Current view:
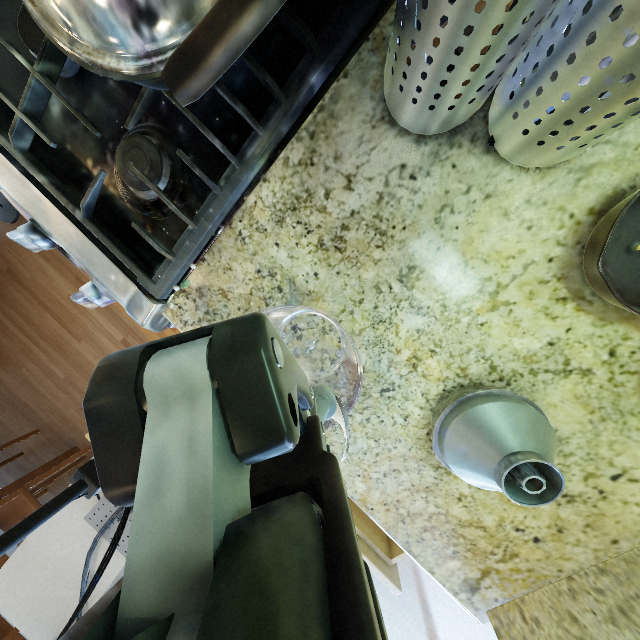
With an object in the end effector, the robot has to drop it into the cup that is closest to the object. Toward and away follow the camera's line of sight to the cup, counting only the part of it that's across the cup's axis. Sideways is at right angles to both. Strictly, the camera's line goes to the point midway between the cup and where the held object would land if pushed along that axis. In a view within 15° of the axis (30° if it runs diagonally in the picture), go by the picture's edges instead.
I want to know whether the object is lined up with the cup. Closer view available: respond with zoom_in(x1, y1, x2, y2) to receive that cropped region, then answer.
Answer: zoom_in(70, 150, 460, 540)
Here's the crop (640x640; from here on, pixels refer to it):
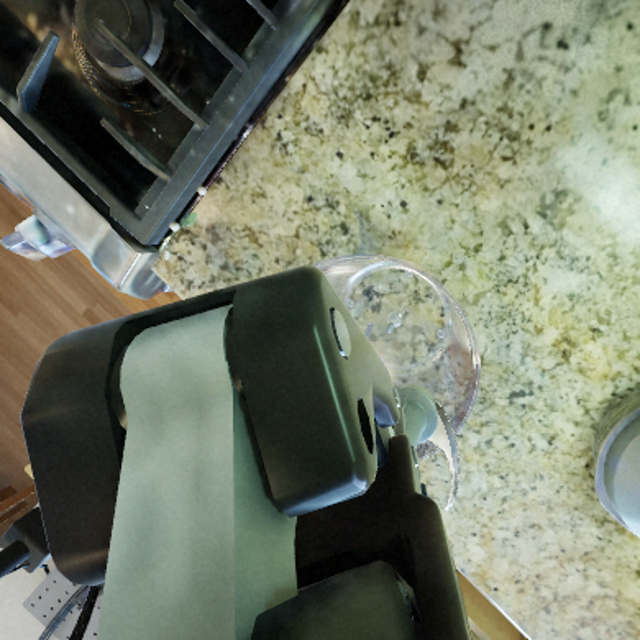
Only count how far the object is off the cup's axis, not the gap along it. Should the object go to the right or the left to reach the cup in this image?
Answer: The left
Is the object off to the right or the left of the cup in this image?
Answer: The right
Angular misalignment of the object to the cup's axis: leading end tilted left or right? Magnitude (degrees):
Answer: 6° right
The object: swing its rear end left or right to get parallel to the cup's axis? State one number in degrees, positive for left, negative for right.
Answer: -6
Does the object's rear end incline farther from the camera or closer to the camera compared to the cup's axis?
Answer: closer
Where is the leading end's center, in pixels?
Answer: (413, 407)
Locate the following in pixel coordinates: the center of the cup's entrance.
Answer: (364, 366)
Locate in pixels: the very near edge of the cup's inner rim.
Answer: (403, 265)
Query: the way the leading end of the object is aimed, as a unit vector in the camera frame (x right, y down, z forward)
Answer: [0.20, -0.03, 0.98]
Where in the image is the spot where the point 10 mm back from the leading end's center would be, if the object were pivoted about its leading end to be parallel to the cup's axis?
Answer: (411, 418)
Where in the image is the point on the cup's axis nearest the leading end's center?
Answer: (356, 380)
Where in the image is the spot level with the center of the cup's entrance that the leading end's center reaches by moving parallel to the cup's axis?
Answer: (417, 391)
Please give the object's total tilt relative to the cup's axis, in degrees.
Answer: 8
